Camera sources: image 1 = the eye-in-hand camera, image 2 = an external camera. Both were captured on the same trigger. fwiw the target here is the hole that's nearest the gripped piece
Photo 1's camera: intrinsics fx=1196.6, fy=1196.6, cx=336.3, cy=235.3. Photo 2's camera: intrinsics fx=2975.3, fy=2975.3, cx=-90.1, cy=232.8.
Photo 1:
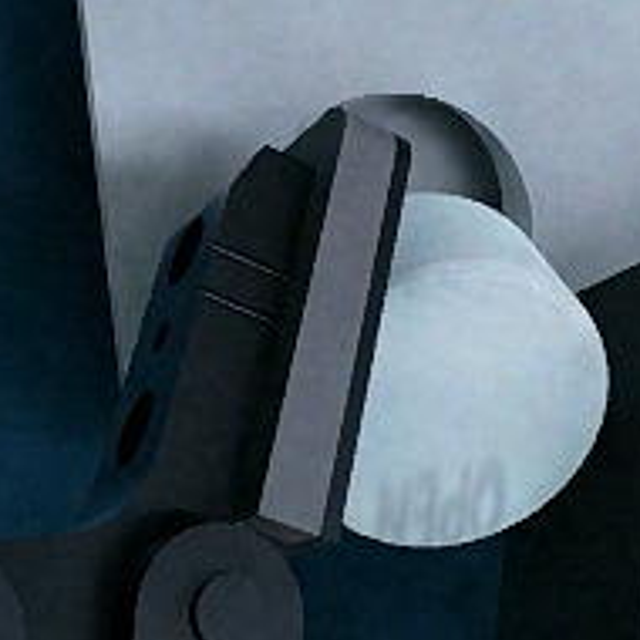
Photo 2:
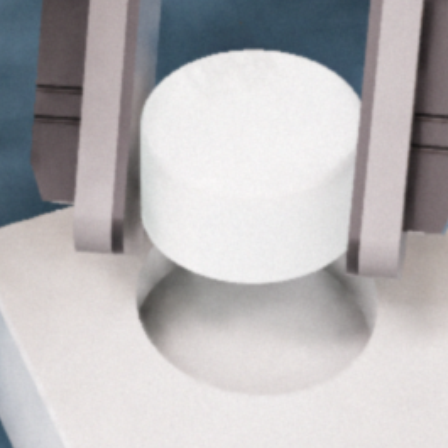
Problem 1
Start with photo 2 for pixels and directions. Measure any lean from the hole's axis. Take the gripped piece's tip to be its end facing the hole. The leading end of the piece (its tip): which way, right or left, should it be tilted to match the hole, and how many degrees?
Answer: Left, 4°
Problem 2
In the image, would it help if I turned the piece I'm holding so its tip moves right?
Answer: No
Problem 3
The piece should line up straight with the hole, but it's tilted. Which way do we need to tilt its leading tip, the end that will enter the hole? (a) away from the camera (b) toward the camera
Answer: a
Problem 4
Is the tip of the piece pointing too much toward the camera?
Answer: Yes
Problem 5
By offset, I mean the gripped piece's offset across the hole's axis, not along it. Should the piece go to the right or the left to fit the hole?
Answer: It should go to the right.
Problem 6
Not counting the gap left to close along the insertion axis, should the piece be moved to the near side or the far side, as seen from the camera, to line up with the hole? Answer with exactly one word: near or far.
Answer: near
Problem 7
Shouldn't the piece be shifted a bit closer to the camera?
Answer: Yes
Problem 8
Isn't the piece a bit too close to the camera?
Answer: No
